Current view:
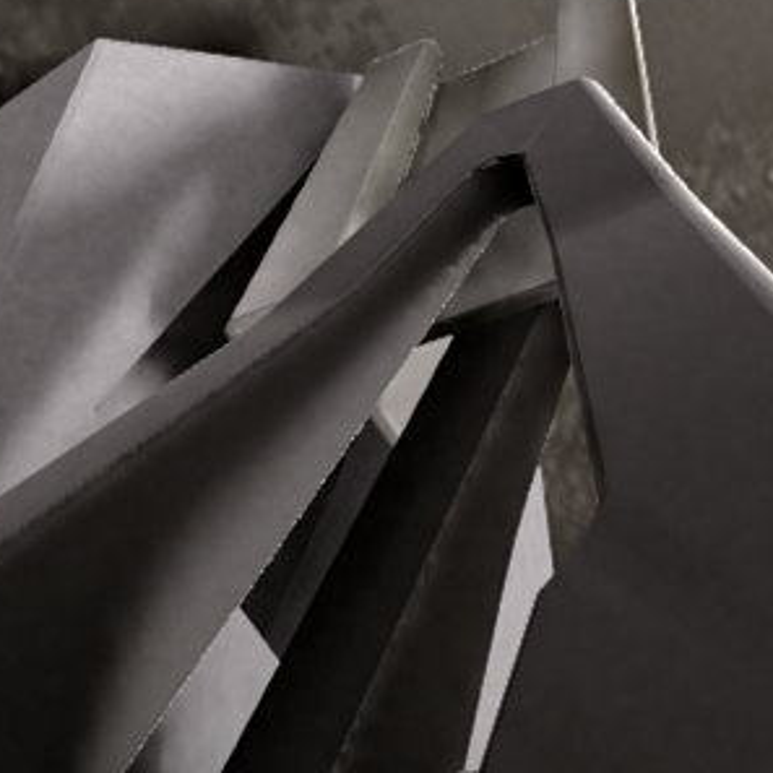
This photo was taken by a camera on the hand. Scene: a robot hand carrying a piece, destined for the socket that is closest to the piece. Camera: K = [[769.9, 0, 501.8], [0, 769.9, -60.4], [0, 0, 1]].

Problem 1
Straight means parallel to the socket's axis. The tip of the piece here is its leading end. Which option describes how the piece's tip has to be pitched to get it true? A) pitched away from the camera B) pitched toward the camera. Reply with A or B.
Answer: A
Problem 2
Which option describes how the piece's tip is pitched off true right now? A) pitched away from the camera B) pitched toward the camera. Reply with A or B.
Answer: B
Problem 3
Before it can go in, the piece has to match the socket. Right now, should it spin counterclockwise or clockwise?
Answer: clockwise
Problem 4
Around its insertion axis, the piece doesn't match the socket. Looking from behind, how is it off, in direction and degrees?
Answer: Counter-clockwise by 8.4°
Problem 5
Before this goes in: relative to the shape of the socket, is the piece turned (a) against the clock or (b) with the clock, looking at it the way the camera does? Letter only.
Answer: a
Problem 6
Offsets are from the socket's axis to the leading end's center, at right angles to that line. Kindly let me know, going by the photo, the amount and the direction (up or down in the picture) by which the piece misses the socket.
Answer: Up, 7.7 mm
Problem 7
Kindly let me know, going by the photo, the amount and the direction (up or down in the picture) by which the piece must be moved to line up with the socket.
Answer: Down, 7.7 mm
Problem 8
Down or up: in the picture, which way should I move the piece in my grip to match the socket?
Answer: down
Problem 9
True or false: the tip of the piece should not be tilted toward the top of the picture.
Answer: True
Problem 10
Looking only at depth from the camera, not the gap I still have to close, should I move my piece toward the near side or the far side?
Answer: Toward the near side.
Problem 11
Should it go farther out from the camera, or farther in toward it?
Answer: Farther in toward the camera, 5.6 mm.
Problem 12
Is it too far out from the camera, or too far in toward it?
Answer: Too far out from the camera, 5.6 mm.
